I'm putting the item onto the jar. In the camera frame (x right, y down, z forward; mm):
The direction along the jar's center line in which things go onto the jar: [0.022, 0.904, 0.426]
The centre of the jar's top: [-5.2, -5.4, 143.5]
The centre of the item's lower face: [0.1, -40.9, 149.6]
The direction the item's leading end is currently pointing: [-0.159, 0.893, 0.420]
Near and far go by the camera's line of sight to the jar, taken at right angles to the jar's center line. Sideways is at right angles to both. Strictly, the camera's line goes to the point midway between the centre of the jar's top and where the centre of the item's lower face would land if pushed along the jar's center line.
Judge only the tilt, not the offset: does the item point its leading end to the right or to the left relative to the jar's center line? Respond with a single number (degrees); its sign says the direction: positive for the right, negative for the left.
-10

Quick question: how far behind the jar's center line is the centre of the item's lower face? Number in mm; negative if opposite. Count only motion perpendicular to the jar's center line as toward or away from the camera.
20.5

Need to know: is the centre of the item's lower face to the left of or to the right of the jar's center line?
right
